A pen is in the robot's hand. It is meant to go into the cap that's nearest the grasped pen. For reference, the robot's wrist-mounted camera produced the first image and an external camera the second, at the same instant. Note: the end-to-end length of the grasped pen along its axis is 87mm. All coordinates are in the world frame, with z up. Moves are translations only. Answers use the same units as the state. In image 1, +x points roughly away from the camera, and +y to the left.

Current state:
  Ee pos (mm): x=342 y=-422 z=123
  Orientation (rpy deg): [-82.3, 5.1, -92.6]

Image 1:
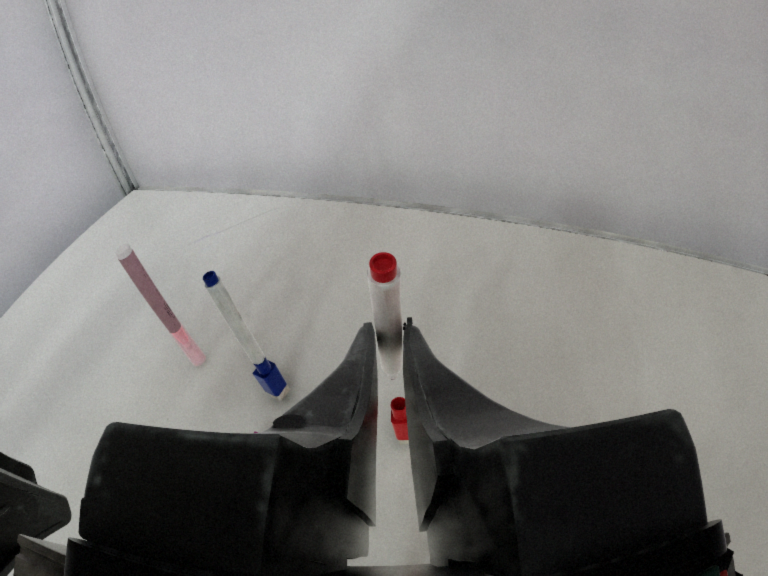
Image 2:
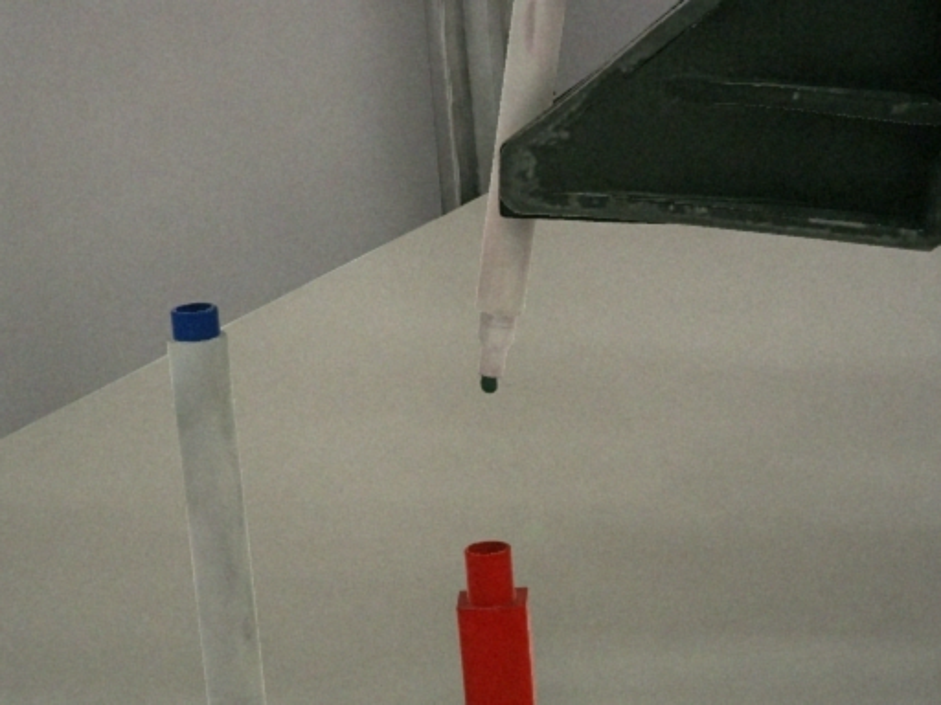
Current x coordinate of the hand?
342 mm
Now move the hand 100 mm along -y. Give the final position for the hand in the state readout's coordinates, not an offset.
x=342 y=-522 z=123
